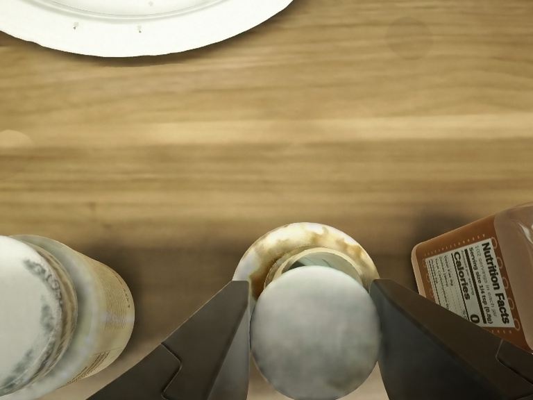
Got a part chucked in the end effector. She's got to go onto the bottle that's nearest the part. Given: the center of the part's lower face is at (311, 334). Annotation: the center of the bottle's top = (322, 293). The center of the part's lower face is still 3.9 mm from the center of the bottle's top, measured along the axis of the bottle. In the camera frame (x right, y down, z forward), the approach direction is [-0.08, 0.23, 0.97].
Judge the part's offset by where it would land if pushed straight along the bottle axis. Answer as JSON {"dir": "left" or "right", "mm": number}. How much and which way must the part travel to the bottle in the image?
{"dir": "right", "mm": 3.6}
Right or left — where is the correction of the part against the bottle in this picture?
Right
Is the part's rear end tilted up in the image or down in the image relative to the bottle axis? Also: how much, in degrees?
5.1 degrees up
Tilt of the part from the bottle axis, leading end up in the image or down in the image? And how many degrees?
5.1 degrees down
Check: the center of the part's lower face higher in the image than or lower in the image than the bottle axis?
Lower
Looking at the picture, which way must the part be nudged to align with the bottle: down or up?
Up
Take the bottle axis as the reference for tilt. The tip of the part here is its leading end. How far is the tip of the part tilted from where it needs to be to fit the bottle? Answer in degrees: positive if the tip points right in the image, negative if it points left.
+4.4°
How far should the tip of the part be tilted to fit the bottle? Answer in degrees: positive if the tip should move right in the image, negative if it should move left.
-4.4°
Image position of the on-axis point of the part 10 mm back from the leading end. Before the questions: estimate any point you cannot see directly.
(315, 331)
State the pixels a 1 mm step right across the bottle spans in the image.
4.3
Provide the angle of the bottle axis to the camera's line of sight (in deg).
11.2
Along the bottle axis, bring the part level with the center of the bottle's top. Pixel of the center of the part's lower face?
(308, 334)
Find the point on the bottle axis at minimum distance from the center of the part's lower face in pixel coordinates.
(326, 293)
